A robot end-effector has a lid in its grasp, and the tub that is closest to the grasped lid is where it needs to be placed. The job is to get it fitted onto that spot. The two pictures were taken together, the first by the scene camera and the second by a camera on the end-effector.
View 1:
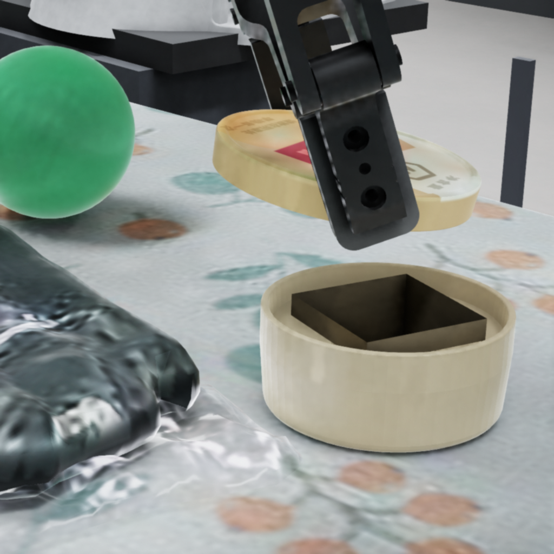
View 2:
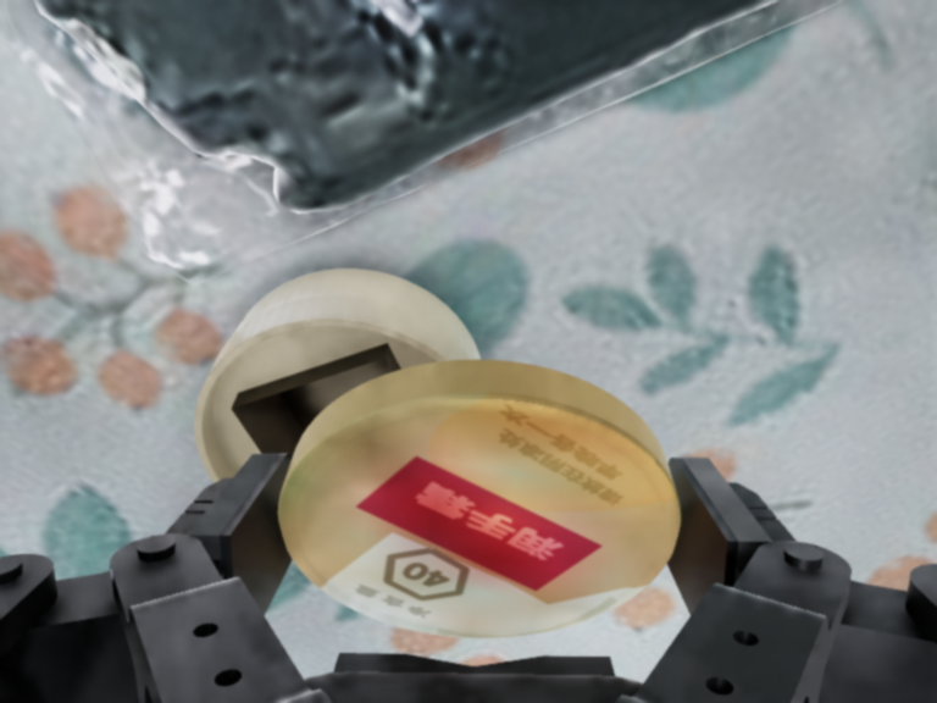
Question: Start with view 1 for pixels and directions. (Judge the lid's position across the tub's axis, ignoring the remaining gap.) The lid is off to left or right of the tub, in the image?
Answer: Left

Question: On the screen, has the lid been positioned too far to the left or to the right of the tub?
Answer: It has been positioned too far to the left.

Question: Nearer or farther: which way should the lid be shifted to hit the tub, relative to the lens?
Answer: Nearer

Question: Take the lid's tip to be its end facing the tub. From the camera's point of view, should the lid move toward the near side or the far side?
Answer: Toward the near side.

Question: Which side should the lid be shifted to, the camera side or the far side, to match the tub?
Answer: The camera side, 28.2 mm.

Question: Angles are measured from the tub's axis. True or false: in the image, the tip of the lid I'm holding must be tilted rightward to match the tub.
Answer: True

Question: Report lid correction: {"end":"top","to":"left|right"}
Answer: {"end":"top","to":"left"}

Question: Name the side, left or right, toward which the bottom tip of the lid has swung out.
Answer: left
